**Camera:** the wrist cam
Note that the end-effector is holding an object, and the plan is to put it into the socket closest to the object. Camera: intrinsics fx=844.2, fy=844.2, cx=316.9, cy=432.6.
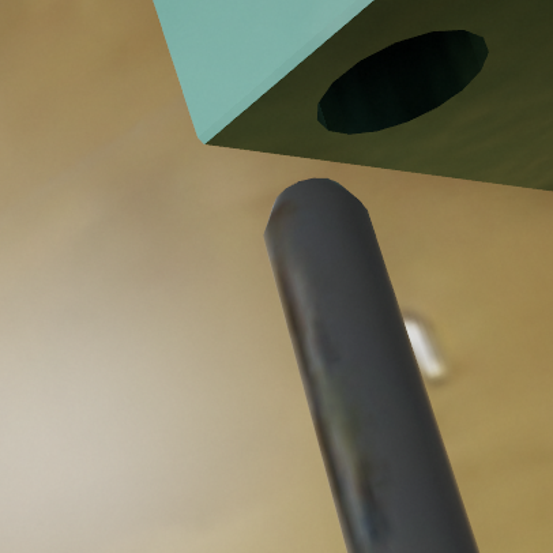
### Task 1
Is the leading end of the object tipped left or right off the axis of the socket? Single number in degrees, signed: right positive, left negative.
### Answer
0
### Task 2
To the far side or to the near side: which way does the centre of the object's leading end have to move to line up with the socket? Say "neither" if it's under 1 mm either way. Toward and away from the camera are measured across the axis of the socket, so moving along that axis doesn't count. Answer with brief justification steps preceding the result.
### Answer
Leading end at (308, 202), socket at (401, 86)
Gap along the axis ≈ 6.7 mm
Pushed straight in, it lands at (277, 110)
Its miss has a component of 24.2 px to the near side
Scale that way ≈ 6.37 px/mm
Offset = 24.2 / 6.37 = 3.8 mm
So: far side
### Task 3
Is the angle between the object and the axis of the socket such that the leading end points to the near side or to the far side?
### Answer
far side
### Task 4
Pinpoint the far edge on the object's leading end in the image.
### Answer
(320, 227)
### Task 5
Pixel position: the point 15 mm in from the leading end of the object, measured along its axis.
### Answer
(367, 401)
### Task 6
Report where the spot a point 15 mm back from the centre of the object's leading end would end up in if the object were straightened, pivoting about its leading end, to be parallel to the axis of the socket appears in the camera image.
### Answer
(379, 413)
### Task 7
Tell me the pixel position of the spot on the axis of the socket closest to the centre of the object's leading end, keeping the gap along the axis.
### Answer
(432, 174)
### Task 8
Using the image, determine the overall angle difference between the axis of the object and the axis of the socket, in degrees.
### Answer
16
